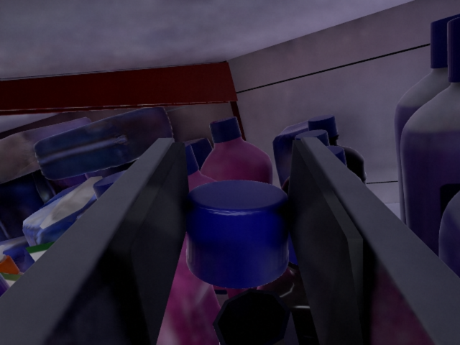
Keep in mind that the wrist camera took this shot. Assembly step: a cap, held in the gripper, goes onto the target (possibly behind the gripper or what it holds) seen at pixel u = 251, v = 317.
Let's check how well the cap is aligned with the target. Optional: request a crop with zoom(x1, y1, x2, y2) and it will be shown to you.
zoom(130, 95, 380, 345)
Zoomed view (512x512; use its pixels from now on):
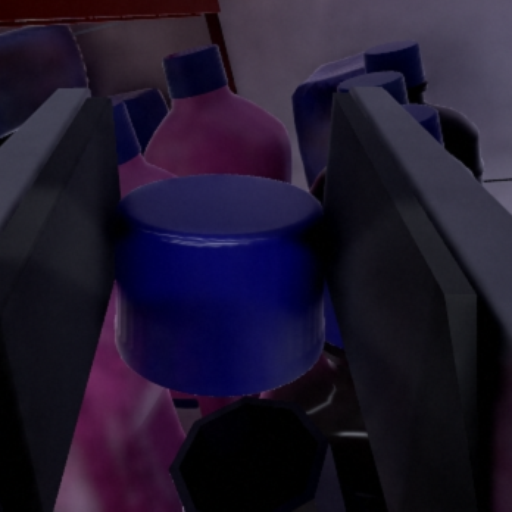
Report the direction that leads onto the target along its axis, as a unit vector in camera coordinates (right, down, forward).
[0.25, 0.92, 0.30]
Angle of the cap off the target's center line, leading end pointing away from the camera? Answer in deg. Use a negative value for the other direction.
-2
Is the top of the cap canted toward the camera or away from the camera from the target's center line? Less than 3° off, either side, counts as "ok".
ok
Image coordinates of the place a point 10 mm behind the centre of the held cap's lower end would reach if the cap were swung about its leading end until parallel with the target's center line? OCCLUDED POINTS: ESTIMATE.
(200, 268)
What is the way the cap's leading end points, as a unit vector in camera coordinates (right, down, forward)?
[0.01, 0.97, 0.24]
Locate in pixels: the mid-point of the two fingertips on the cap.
(219, 173)
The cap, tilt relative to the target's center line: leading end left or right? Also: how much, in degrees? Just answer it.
15° left
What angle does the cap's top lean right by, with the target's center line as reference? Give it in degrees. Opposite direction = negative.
+15
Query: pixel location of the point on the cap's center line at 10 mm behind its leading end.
(219, 263)
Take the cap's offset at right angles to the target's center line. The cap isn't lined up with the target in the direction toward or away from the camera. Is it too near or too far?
Too far
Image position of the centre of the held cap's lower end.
(219, 330)
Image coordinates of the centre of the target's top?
(247, 454)
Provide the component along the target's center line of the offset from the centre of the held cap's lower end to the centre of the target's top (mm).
18
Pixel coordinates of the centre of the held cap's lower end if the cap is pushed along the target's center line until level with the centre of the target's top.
(249, 432)
